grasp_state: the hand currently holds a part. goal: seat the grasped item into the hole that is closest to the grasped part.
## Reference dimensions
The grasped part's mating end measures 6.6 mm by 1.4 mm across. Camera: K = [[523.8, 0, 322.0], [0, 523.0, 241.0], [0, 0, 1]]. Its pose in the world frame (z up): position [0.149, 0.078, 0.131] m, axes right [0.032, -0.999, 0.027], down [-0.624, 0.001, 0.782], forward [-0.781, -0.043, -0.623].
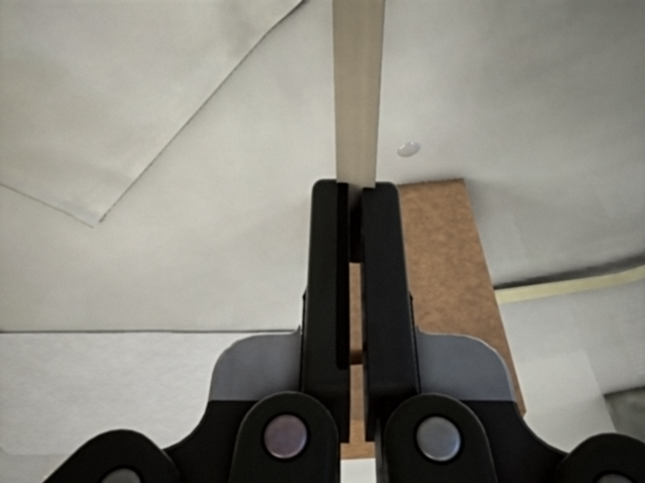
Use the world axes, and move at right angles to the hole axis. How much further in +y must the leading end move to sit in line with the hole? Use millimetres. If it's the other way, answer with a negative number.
+1.2
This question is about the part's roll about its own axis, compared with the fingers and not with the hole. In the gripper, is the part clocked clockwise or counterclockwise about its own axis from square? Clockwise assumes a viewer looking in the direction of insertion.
clockwise
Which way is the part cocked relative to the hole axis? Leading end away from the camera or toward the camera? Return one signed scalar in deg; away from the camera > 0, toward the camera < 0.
-3
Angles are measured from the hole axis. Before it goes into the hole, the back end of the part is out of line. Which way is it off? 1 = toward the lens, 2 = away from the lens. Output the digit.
2
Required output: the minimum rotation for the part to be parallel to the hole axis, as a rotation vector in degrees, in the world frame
[0, -3, 5]
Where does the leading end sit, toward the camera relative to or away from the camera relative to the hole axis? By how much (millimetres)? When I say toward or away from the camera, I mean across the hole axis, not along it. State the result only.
toward, 4.2 mm
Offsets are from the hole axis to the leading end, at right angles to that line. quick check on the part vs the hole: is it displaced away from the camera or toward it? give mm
toward the camera, 4.2 mm
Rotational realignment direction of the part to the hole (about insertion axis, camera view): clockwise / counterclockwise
counterclockwise
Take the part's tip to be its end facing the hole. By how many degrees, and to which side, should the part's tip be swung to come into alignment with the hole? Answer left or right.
5 degrees, right
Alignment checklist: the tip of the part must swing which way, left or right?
right
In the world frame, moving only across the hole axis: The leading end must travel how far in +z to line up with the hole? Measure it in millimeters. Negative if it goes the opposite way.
-4.2
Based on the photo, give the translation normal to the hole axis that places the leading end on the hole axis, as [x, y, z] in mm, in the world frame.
[-0.2, 1.2, -4.2]
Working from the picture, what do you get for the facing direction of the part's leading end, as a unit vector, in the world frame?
[-1.00, -0.07, 0.06]
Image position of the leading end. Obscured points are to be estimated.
(354, 261)
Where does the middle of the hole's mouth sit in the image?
(361, 355)
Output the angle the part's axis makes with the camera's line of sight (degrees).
39°
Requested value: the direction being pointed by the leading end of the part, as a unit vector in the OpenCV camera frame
[0.03, 0.66, 0.75]
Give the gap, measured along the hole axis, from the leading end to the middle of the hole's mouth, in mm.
50.5 mm
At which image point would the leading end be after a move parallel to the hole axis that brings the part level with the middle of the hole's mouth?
(367, 368)
